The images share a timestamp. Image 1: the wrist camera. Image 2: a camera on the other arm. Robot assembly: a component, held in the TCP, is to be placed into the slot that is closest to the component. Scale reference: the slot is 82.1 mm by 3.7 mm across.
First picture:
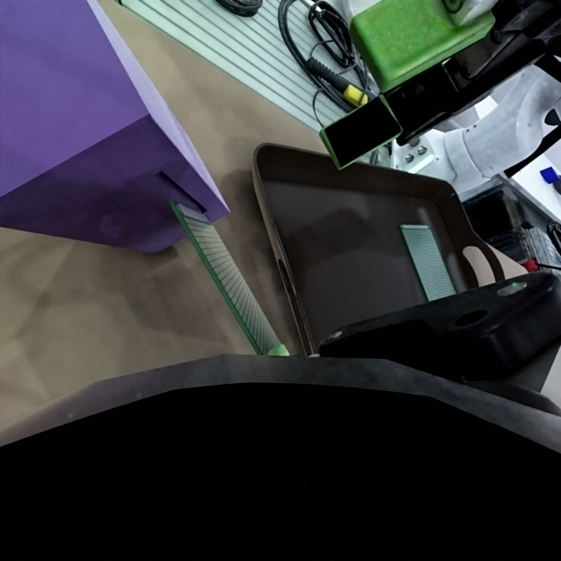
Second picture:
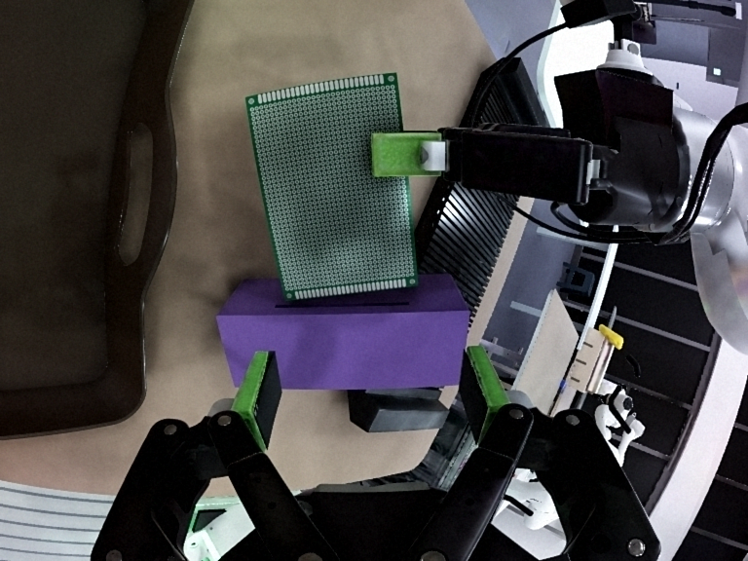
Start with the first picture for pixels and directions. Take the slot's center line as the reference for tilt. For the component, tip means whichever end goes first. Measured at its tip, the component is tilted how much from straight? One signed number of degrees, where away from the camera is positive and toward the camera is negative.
-5.6°

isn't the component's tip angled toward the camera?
yes

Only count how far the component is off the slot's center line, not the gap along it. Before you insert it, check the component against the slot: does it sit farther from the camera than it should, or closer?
Closer

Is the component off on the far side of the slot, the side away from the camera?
No
